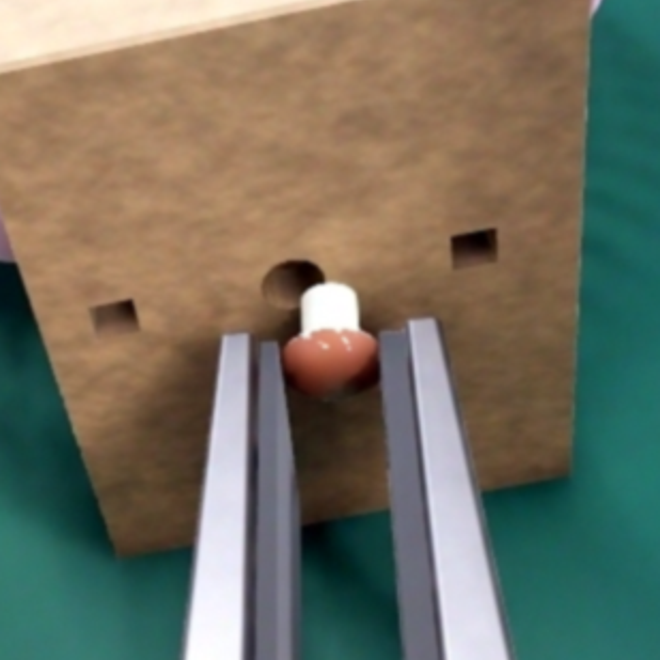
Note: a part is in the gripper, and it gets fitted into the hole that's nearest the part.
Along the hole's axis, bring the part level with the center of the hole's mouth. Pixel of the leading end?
[327, 296]

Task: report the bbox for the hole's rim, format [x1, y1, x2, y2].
[261, 260, 325, 308]

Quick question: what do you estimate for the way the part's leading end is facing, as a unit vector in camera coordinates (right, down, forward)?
[0.03, -0.80, 0.59]

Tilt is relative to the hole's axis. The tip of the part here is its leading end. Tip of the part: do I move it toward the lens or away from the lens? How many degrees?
Away from the lens, 7°

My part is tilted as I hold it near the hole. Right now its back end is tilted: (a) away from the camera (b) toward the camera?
a

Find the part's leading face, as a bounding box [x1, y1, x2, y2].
[301, 283, 357, 318]

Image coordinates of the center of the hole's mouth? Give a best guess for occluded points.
[293, 284]

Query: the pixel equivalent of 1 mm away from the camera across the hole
6.2

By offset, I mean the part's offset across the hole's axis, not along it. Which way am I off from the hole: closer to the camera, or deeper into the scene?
Deeper into the scene.

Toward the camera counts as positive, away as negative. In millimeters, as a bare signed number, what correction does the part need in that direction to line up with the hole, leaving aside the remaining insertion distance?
3

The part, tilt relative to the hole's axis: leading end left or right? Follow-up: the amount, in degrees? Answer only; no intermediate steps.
right, 9°

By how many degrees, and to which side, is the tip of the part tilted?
9° to the right

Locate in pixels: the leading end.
[329, 301]
